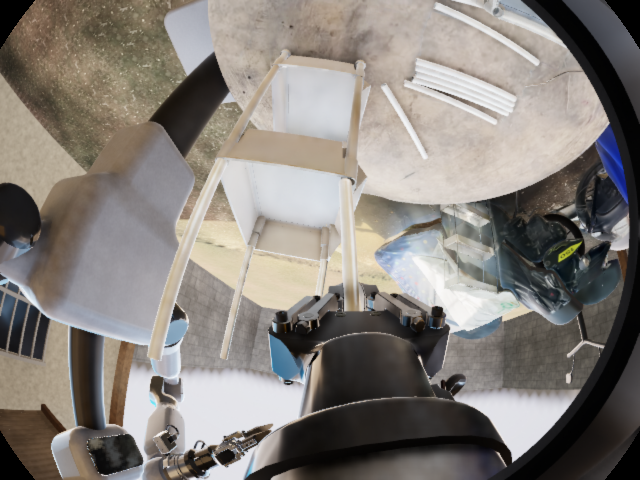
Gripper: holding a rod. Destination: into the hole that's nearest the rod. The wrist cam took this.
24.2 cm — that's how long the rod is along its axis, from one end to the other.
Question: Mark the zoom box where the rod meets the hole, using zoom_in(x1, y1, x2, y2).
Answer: zoom_in(280, 140, 380, 240)
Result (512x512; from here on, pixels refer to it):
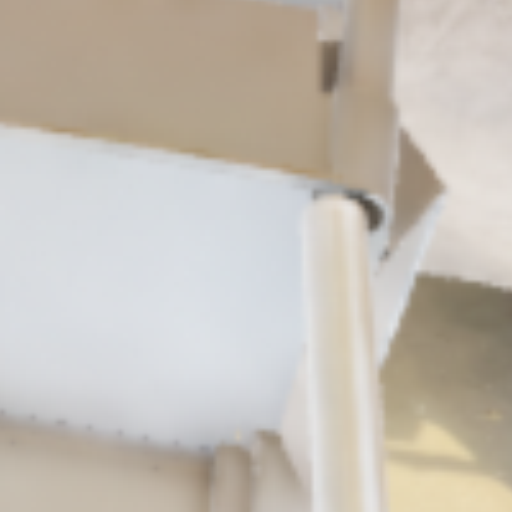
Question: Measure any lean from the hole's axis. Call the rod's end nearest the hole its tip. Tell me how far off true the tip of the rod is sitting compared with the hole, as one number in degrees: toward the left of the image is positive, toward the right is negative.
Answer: 8.5°
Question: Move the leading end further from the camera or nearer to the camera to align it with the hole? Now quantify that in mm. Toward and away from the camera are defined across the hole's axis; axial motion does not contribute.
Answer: further, 3 mm
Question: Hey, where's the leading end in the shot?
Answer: (332, 217)
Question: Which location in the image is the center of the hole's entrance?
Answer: (350, 214)
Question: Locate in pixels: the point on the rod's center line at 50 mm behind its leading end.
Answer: (345, 409)
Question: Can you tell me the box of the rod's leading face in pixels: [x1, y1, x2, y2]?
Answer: [300, 195, 365, 237]
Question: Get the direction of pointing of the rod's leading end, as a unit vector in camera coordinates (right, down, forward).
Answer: [0.00, -0.89, 0.46]
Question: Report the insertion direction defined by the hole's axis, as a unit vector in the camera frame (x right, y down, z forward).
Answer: [0.15, -0.89, 0.44]
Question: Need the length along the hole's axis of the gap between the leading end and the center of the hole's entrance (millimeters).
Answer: 4 mm
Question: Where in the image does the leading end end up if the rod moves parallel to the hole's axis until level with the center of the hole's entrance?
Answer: (334, 204)
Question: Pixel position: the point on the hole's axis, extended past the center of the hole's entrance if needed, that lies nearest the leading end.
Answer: (349, 226)
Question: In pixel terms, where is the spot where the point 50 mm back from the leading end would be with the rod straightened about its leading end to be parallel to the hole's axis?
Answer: (307, 410)
